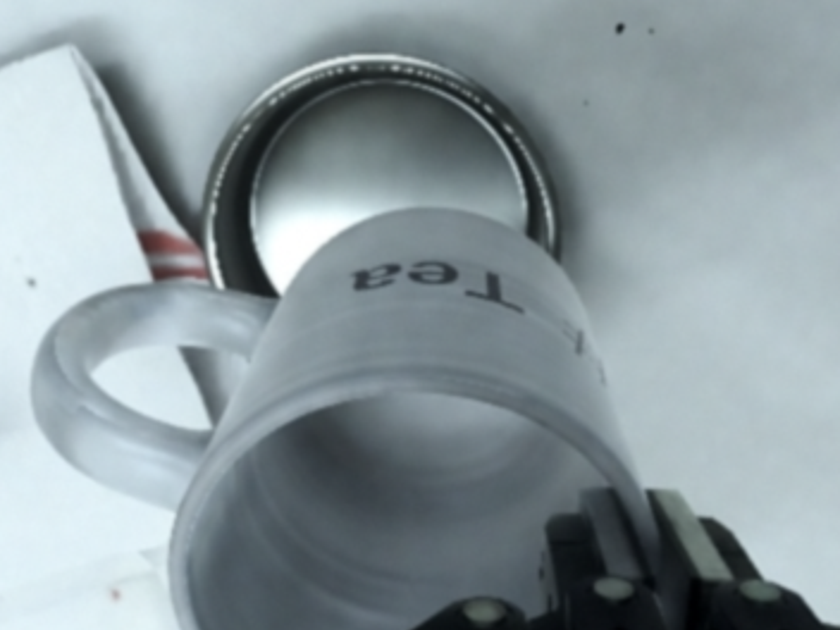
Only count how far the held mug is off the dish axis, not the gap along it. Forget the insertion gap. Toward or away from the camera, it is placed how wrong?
Too far away from the camera
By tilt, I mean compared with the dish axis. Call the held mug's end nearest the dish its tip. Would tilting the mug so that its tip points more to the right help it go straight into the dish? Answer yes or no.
yes
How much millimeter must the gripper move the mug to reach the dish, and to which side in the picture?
20 mm to the left
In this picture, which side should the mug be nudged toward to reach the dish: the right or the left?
It should be nudged toward the left.
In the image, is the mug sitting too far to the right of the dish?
Yes
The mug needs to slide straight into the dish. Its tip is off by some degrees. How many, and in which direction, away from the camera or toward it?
2.5 degrees, toward the camera.
